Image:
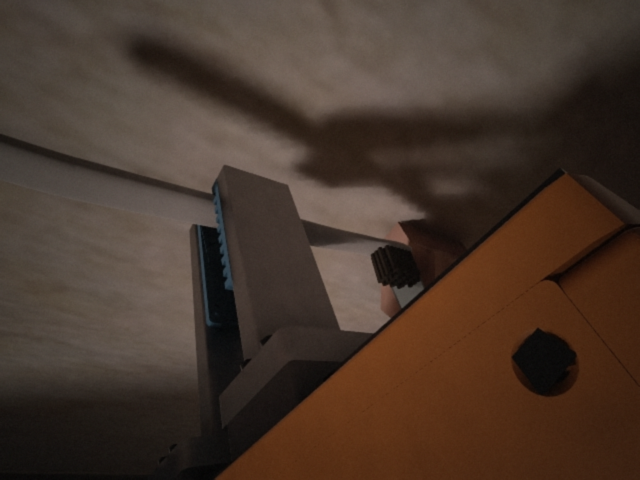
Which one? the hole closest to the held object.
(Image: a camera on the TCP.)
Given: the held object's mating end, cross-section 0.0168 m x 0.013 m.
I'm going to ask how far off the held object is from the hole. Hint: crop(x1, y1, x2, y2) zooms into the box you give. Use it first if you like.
crop(260, 170, 510, 420)
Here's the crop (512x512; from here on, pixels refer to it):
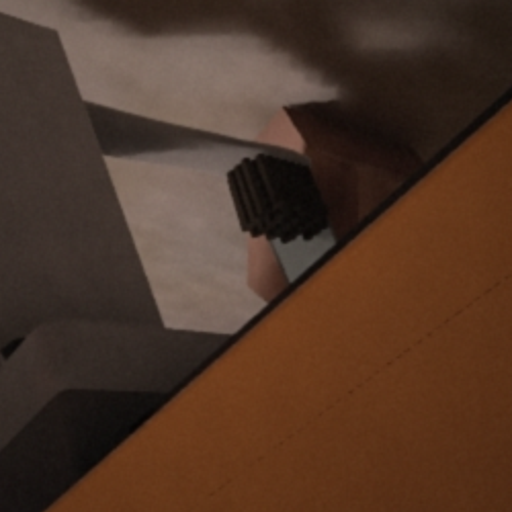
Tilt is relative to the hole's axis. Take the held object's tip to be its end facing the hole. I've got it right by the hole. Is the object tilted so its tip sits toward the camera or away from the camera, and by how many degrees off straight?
Tip away from the camera, 6°
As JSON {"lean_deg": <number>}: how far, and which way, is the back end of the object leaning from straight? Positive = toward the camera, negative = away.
{"lean_deg": 6}
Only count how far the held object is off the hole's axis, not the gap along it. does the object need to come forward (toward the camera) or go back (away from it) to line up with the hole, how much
back, 6.6 mm
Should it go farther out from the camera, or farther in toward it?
Farther out from the camera, 6.6 mm.
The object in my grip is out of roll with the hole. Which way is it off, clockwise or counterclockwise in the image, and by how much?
Clockwise, by 7°.
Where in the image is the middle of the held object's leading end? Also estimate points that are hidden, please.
(311,201)
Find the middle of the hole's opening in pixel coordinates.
(299,232)
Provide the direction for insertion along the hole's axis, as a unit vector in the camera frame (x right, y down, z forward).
[0.86, 0.22, 0.47]
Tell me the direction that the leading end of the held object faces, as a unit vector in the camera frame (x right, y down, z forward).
[0.81, 0.20, 0.55]
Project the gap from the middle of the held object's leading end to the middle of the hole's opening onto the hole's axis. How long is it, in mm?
4.4 mm
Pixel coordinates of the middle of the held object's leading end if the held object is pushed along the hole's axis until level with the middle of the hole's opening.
(326,205)
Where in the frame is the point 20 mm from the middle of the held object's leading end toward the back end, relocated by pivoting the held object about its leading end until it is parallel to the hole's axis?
(238,182)
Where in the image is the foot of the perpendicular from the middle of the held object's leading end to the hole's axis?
(284,229)
